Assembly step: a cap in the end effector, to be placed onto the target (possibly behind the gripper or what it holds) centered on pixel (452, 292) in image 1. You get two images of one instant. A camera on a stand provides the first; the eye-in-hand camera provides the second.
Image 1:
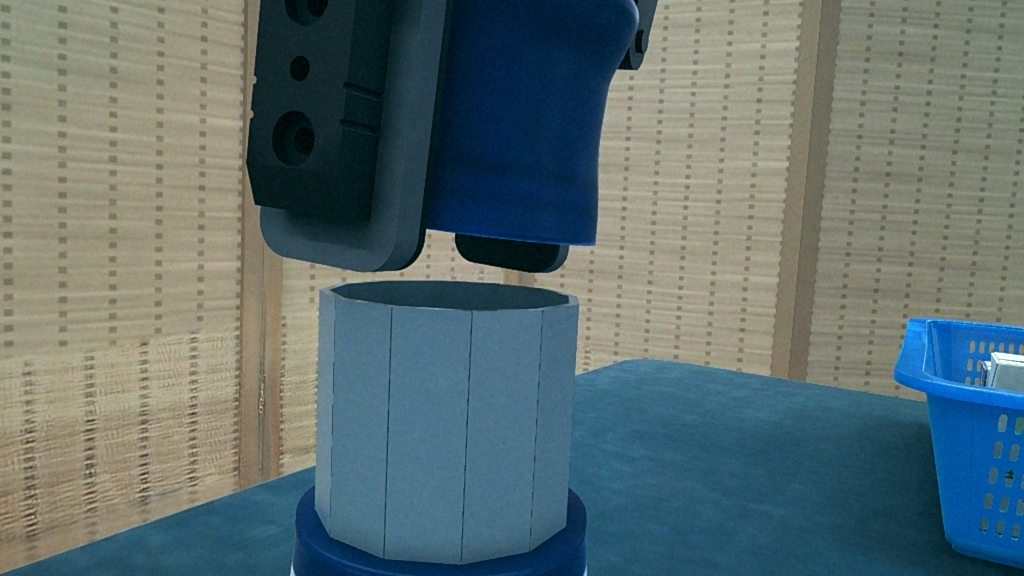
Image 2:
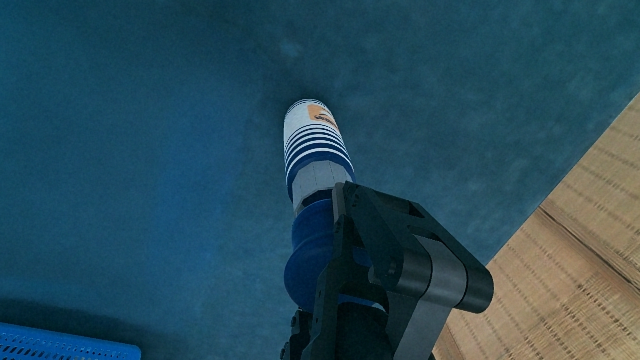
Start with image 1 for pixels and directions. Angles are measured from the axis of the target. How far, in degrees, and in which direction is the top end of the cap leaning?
5° to the right
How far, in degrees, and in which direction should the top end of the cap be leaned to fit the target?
5° to the left
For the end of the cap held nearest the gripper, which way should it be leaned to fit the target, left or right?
left
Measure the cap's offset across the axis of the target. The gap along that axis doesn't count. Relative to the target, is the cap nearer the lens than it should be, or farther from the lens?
Farther
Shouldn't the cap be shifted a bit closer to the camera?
Yes
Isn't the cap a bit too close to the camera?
No
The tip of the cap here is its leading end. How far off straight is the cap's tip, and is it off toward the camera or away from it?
2°, away from the camera
